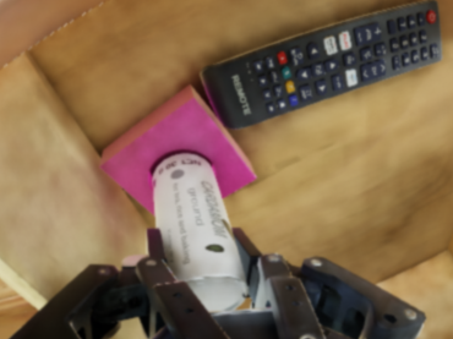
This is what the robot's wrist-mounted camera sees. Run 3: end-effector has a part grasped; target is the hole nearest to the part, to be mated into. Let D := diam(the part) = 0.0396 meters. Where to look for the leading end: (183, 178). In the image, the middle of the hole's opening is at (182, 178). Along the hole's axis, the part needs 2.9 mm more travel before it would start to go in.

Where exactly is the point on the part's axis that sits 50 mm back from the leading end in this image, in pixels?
(194, 236)
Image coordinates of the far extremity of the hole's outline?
(184, 204)
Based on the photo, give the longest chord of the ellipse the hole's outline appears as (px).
68 px
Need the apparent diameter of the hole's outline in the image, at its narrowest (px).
54 px
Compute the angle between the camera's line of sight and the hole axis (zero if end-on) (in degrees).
37°
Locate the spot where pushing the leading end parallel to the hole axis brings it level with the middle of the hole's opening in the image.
(182, 175)
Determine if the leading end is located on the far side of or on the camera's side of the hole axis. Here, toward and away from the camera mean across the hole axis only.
Camera's side
